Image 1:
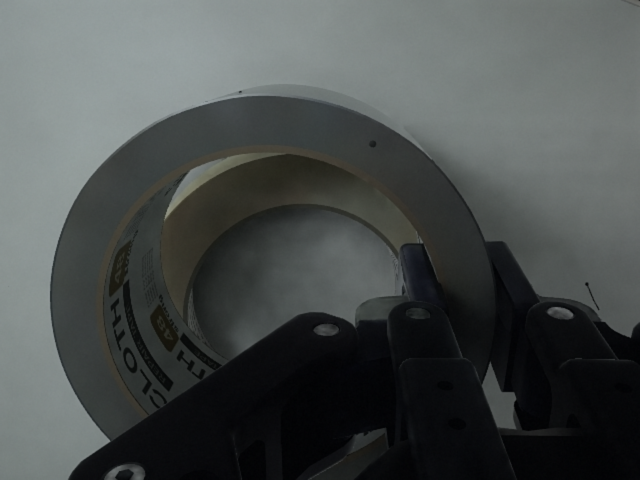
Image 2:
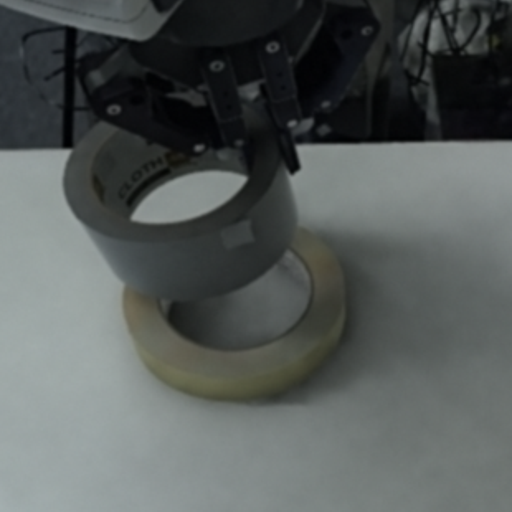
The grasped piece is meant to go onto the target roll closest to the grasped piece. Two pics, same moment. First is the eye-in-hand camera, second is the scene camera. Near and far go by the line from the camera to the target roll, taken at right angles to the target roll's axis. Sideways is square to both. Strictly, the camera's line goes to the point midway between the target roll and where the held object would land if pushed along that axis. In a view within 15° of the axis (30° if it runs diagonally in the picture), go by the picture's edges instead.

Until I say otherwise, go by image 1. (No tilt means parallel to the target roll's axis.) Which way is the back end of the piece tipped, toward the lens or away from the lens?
Toward the lens
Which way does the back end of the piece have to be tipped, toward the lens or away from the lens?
Away from the lens
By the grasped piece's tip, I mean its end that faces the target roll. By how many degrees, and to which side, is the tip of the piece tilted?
8.2° to the right
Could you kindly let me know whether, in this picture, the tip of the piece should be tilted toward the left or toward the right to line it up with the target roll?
The tip should be tilted toward the left.
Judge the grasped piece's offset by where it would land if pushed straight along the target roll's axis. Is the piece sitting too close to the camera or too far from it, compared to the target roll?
Too close
